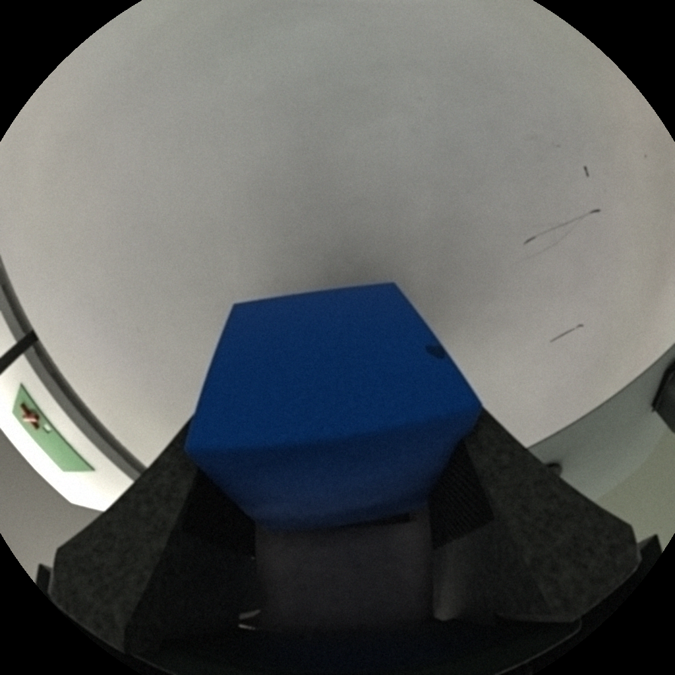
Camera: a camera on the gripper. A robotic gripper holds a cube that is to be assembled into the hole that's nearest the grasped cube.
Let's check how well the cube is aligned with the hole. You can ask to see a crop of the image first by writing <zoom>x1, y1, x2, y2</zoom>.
<zoom>150, 130, 570, 550</zoom>
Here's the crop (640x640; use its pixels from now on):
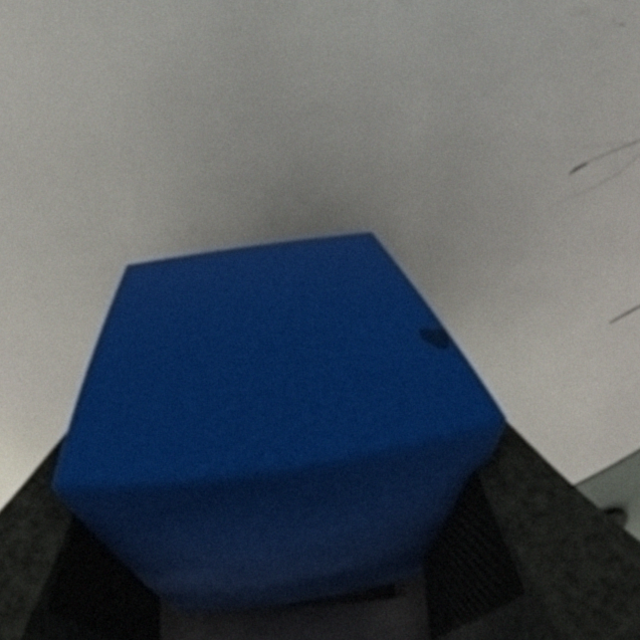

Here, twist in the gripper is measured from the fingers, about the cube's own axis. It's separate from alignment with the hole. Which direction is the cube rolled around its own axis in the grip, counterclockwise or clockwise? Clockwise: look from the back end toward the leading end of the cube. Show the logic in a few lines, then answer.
Across its leading end, its midline runs from [179, 510] to [391, 478]
Square in the fingers, that would run from [179, 501] to [393, 488]
So it's rolled about 6° counterclockwise
=> counterclockwise

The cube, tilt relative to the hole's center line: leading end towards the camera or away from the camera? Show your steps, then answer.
If it were straight, the cube would be seen about 36° from end-on
It's seen about 29° from end-on
Its back end leans 36 - 29 = 7° towards the camera, so its leading end points away from the camera
=> away

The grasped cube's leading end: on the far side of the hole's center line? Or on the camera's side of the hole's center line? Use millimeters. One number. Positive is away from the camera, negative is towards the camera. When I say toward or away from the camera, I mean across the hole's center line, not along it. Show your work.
Leading end at [285, 498], hole at [297, 517]
Gap along the axis ≈ 16.1 mm
Pushed straight in, it lands at [290, 534]
Its miss has a component of 16.4 px towards the camera
Scale that way ≈ 3.19 px/mm
Offset = 16.4 / 3.19 = 5.1 mm
=> -5.1

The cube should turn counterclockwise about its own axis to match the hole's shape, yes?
no

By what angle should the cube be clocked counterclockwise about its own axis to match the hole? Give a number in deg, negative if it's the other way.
-8

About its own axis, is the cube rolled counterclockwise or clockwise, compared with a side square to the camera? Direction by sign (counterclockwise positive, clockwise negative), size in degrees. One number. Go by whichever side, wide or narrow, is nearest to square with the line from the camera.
0

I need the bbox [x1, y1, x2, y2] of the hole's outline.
[189, 443, 407, 601]

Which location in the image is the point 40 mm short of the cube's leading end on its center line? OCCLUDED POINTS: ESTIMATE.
[266, 369]

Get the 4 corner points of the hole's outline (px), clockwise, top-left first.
[217, 450], [379, 443], [407, 596], [189, 601]

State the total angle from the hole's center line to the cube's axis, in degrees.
6 deg
